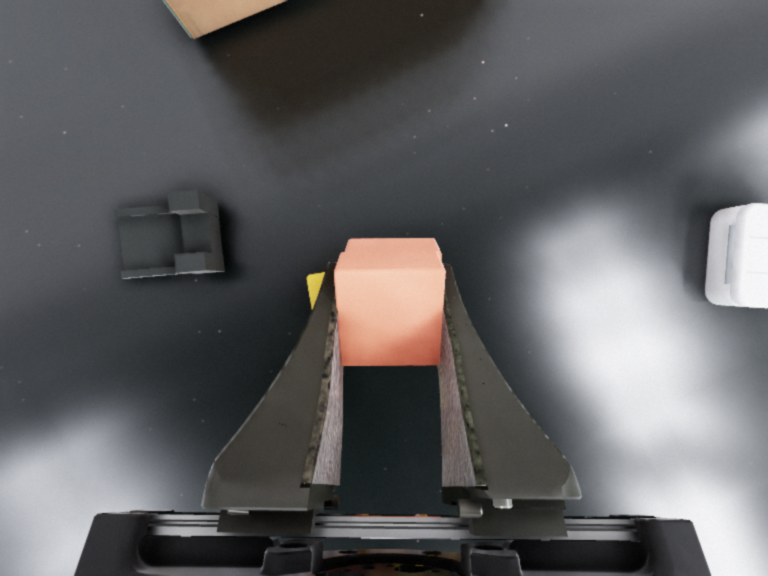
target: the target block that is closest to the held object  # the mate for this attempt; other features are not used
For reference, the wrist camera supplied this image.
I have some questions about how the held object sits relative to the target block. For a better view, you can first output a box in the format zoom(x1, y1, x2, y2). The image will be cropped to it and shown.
zoom(280, 160, 550, 430)
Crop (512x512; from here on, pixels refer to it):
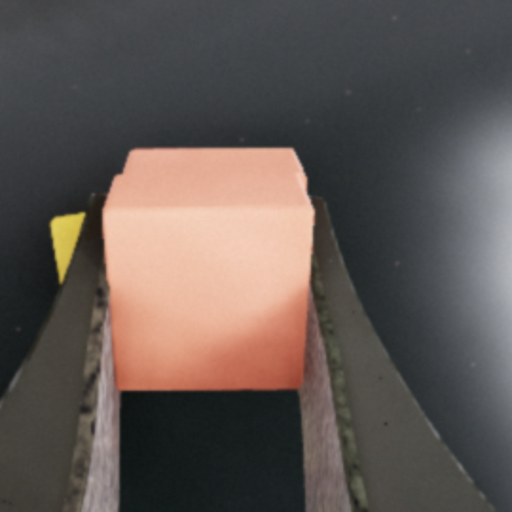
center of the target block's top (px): x=141, y=281
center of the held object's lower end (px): x=211, y=228
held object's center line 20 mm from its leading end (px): x=214, y=271
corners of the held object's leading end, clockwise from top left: x=128, y=148, x=294, y=146, x=287, y=300, x=137, y=301
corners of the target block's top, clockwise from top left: x=47, y=217, x=208, y=191, x=232, y=343, x=74, y=371
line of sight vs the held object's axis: 23°
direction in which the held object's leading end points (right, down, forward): [0.00, -0.41, 0.91]
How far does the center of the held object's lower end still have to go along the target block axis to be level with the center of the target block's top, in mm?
Unclear when looking along the axis: about 4 to 20 mm. A look from the side would help.
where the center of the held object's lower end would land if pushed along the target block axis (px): x=208, y=227
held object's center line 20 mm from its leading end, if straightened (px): x=222, y=228
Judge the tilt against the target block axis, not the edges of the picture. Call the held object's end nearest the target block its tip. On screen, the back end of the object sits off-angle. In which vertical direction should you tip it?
Up
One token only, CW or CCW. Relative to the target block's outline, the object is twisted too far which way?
CW
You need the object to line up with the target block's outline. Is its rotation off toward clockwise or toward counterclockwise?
It's off toward clockwise.
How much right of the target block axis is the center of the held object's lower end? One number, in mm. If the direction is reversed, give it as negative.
15
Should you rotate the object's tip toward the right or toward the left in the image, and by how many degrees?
Toward the left, 4°
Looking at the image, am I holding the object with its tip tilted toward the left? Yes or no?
No
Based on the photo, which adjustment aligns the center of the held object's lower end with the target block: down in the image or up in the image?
down
